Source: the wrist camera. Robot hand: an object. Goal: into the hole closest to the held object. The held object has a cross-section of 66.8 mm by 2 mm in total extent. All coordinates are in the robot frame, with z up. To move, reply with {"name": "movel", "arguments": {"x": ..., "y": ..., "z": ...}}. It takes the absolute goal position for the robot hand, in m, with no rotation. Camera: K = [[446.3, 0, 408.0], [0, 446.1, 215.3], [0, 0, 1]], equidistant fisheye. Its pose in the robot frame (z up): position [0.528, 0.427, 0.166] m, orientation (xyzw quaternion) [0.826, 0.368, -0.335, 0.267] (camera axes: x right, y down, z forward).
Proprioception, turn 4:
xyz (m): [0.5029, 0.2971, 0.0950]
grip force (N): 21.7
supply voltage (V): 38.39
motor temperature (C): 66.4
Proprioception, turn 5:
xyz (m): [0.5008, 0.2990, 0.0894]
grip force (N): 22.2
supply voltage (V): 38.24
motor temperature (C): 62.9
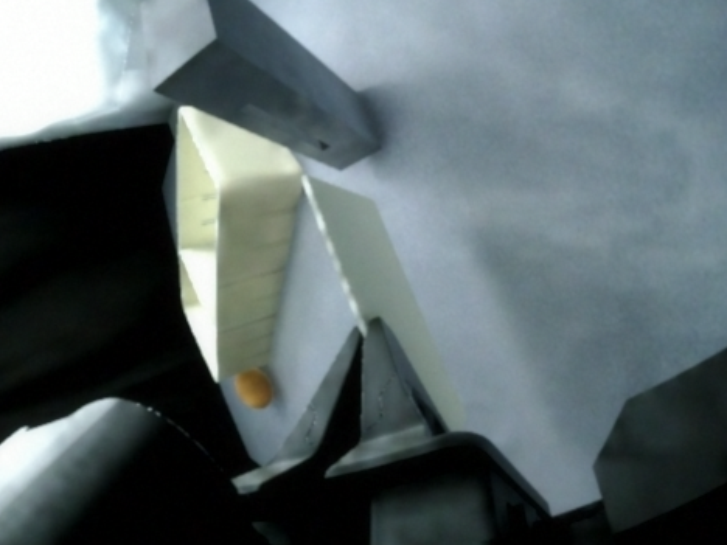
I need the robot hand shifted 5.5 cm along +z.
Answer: {"name": "movel", "arguments": {"x": 0.5008, "y": 0.2990, "z": 0.1444}}
